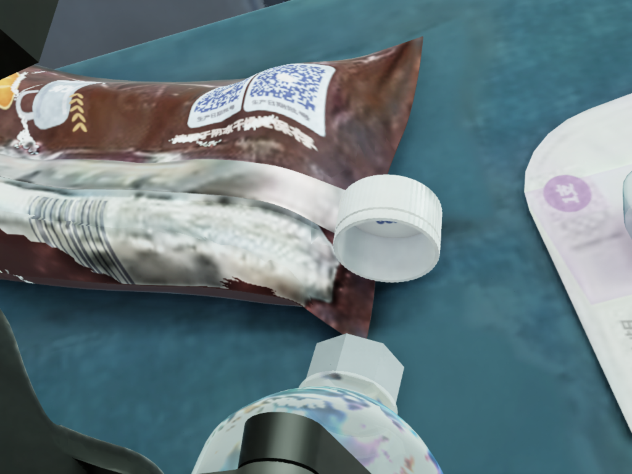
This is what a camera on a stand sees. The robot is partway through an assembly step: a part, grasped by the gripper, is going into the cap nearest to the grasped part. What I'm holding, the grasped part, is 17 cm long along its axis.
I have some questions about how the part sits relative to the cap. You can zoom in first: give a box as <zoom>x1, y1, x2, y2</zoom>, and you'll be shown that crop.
<zoom>200, 80, 570, 450</zoom>
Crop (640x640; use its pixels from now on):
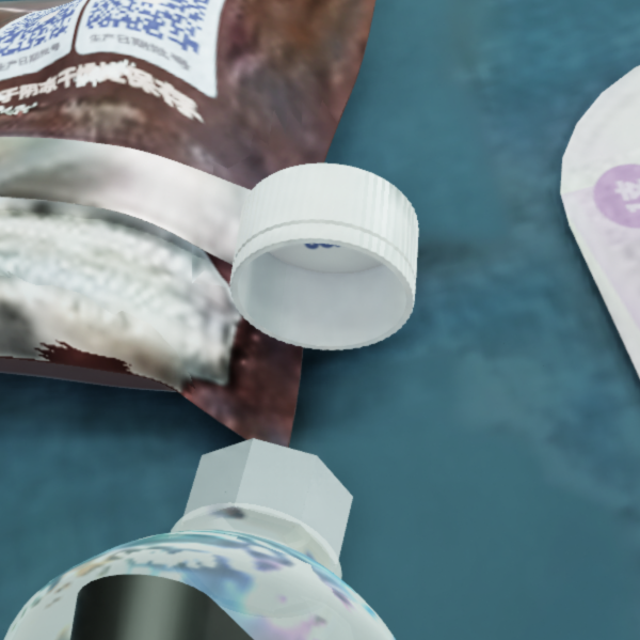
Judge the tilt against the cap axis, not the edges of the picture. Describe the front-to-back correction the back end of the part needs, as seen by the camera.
Leaning away from the camera
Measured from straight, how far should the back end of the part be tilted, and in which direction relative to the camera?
8°, away from the camera
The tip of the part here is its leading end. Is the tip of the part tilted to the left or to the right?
The tip is tilted to the right.
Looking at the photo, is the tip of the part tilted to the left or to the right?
To the right.
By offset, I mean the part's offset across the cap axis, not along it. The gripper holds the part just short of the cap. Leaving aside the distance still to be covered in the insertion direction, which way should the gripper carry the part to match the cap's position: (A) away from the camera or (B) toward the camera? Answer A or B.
A
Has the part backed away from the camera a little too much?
No
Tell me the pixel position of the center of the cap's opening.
[321, 296]
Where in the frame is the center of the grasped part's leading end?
[271, 495]
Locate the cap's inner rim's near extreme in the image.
[328, 243]
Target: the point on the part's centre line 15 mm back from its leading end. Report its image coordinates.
[250, 573]
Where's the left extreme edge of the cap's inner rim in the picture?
[237, 286]
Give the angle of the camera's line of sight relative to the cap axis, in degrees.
53
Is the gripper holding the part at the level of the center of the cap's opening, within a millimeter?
No
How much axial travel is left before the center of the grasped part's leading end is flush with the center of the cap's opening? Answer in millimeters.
43 mm
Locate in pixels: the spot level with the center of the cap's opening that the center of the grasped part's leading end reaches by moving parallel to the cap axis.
[298, 271]
